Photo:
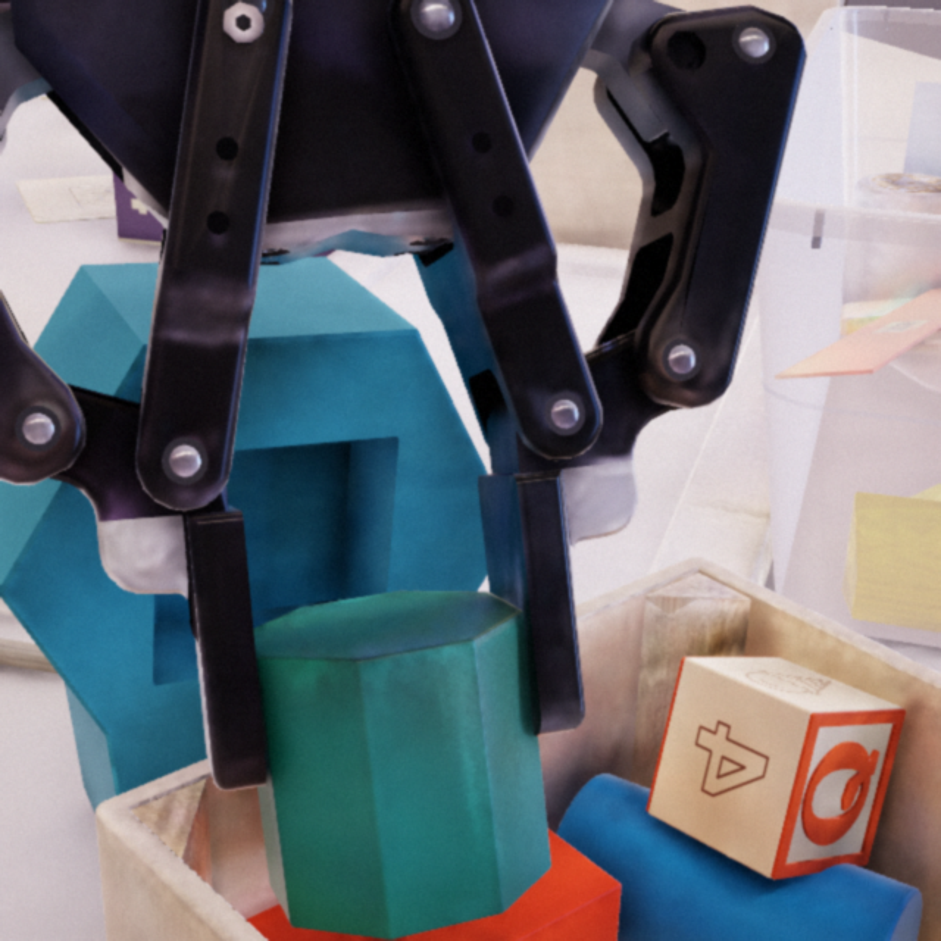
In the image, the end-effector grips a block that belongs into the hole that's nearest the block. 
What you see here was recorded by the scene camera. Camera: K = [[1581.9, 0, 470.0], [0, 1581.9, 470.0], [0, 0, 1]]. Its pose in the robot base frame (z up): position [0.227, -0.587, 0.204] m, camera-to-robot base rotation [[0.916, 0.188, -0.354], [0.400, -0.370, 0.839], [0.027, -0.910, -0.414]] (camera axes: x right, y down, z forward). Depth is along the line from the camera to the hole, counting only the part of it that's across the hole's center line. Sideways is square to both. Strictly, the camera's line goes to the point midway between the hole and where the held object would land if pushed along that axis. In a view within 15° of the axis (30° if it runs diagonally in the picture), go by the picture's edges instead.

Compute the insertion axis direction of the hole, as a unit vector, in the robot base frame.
[-0.75, 0.66, 0.00]

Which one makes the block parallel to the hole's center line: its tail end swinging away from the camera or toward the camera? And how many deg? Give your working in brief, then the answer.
Leading end at (363, 718)
30 mm back along its center line: (414, 772)
If it were straight, that would be at (441, 827)
The difference has a component of 52.0 px toward the camera
At about 5.29 px/mm, that's 52.0 / 5.29 = 9.8 mm
Its tail end leans asin(9.8 / 30) = 19° that way, so its leading end points away from the camera
=> away, 19°

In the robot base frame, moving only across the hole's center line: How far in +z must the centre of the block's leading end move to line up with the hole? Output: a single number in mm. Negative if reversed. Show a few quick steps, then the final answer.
Move right ≈ 3.8 mm, along [0.57, 0.65, 0.50]
Move away from the camera ≈ -7.4 mm, along [0.33, 0.37, -0.87]
z: 3.8 × 0.5 + -7.4 × -0.87 = 8.3 mm
=> 8.3

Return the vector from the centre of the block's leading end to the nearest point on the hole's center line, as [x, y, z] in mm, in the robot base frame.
[-0.3, -0.3, 8.3]

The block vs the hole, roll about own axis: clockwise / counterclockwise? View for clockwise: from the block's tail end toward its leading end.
counterclockwise

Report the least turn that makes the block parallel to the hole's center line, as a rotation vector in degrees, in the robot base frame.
[12, 14, 7]

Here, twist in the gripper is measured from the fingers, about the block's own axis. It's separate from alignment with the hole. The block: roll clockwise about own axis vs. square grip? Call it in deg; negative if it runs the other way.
-1

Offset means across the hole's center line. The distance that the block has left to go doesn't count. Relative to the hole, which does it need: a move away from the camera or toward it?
toward

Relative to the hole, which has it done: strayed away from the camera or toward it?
away

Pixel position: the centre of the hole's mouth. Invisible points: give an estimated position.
(276, 560)

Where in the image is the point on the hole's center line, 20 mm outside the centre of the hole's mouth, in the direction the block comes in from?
(315, 613)

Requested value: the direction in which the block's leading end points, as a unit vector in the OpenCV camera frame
[-0.30, -0.10, 0.95]

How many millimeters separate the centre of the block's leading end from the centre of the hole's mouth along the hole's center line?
40.5 mm

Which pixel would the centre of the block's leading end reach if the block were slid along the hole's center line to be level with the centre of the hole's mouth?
(279, 601)
